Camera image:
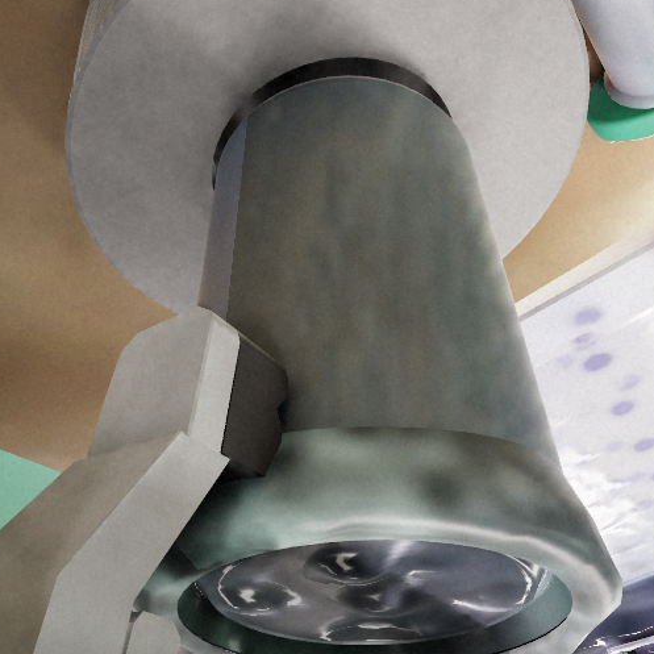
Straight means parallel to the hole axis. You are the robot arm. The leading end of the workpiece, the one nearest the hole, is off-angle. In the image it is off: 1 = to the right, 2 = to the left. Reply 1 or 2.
1
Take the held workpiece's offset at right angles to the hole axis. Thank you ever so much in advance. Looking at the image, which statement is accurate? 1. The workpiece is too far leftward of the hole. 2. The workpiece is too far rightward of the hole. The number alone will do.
2
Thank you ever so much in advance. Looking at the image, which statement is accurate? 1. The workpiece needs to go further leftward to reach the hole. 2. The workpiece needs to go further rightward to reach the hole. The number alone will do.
1
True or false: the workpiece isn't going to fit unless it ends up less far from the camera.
False
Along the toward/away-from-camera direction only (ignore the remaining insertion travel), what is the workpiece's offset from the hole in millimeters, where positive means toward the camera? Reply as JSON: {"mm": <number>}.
{"mm": 1.3}
